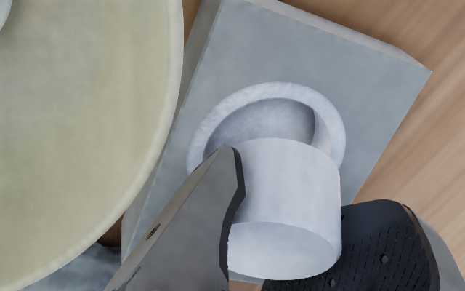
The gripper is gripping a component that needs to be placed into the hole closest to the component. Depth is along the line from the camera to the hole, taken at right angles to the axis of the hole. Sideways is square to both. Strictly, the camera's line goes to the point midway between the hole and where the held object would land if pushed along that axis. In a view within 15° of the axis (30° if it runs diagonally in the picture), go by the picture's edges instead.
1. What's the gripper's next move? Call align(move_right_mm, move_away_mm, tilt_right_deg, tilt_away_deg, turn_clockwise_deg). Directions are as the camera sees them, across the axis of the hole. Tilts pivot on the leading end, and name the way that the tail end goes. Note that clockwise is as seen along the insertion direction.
align(0.5, -0.7, 24, -13, 0)
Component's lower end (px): (275, 177)
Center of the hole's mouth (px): (267, 157)
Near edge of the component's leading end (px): (250, 139)
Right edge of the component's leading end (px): (339, 171)
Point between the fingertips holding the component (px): (277, 175)
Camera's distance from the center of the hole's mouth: 14.5 cm
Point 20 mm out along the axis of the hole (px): (286, 197)
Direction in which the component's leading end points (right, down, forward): [0.12, -0.79, 0.61]
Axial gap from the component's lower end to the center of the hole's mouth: 9 mm
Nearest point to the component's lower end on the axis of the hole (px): (276, 174)
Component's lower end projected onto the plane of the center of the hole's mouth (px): (267, 160)
